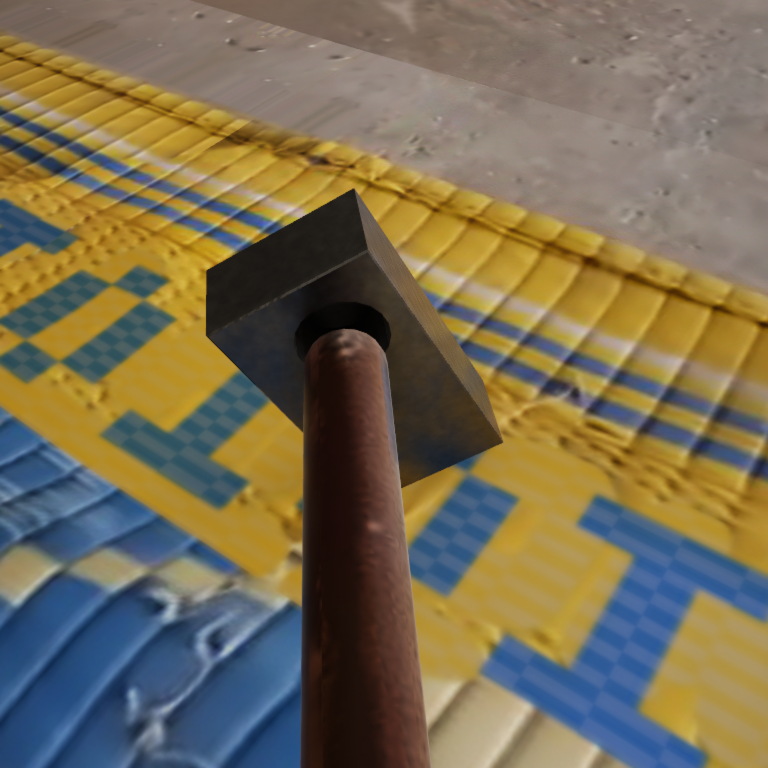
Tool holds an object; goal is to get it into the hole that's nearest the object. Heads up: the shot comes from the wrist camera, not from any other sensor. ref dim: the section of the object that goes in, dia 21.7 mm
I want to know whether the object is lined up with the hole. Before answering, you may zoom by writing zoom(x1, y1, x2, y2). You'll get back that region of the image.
zoom(220, 170, 590, 540)
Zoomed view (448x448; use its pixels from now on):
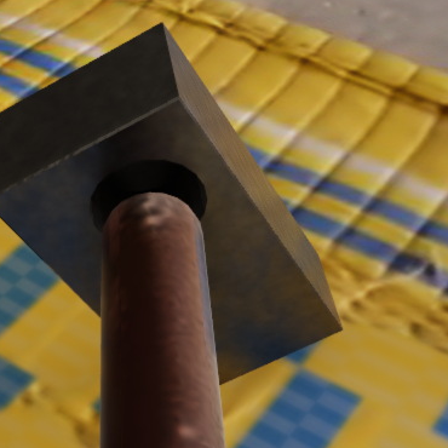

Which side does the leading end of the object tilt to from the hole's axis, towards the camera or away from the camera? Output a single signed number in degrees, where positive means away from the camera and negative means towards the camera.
4

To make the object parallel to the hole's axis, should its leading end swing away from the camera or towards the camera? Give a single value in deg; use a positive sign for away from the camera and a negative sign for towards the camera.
-4

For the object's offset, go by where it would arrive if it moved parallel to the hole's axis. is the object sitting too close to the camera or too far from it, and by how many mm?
too far from the camera, 4.7 mm

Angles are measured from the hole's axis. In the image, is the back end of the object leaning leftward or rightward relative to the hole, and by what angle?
Leftward, 4°

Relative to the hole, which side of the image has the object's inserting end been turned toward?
Right
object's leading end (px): [151, 228]
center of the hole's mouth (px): [148, 205]
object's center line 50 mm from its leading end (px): [160, 402]
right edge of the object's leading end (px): [199, 222]
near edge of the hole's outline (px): [141, 160]
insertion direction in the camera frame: [-0.15, -0.70, 0.70]
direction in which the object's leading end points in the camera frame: [-0.07, -0.66, 0.75]
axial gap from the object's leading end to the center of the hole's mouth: 2.4 mm
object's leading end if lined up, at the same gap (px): [149, 212]
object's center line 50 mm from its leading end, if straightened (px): [182, 412]
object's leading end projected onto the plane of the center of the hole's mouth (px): [150, 221]
